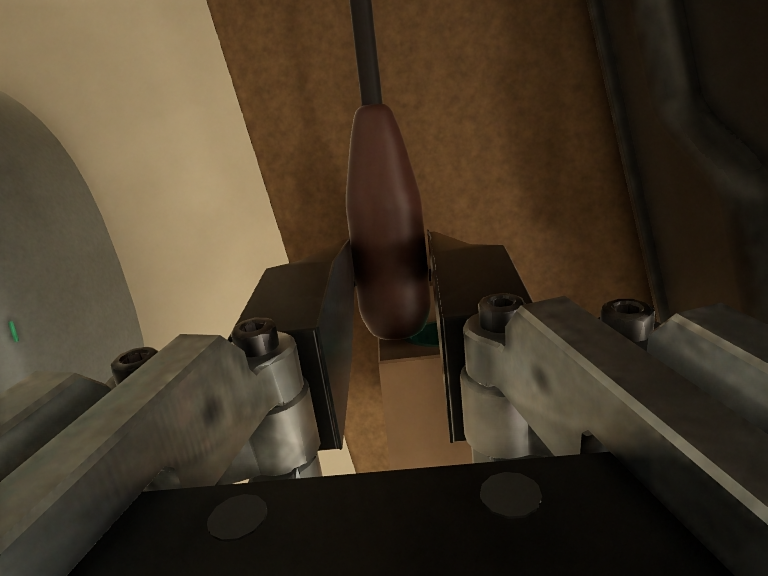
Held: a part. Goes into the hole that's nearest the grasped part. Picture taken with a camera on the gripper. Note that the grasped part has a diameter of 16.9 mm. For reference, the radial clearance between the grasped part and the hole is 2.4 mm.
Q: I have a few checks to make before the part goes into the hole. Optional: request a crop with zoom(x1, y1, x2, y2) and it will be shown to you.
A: zoom(270, 10, 630, 370)
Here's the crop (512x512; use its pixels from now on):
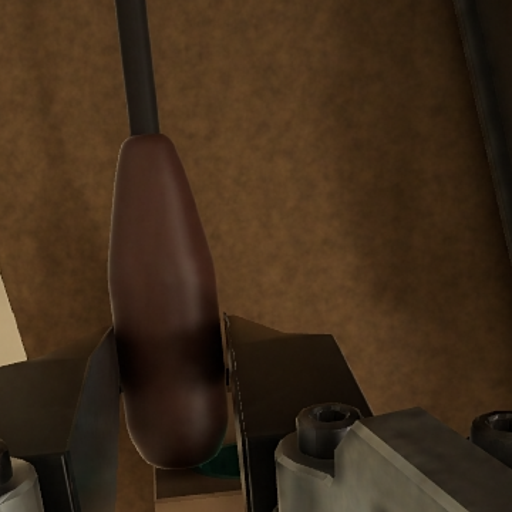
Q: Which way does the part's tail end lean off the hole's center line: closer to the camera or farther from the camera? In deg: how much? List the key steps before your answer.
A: Leading end at (182, 460)
50 mm back along its center line: (147, 148)
If it were straight, that would be at (149, 150)
The difference has a component of 3.0 px closer to the camera
At about 0.92 px/mm, that's 3.0 / 0.92 = 3.3 mm
Its tail end leans asin(3.3 / 50) = 4° that way, so its leading end points farther from the camera
Answer: Closer, 4°
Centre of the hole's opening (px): (264, 457)
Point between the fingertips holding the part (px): (169, 333)
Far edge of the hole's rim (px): (259, 441)
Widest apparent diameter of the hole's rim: 134 px
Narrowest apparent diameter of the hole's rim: 35 px
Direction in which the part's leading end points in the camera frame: [0.11, 0.97, 0.24]
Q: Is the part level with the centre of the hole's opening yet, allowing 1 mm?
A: Yes
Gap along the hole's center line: 0.5 mm
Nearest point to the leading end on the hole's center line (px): (263, 454)
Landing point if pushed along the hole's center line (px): (182, 462)
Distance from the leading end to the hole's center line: 13.5 mm
